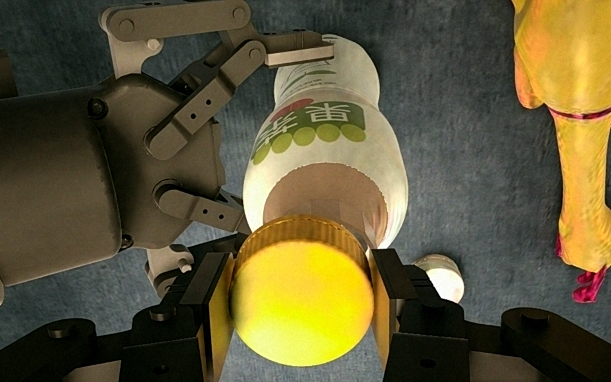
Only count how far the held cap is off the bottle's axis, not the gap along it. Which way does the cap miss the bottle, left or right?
left

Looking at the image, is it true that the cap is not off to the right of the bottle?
Yes

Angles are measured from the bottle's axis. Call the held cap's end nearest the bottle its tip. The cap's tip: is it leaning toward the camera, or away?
away

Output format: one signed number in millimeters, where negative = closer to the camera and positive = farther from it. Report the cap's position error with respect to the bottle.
-3.1
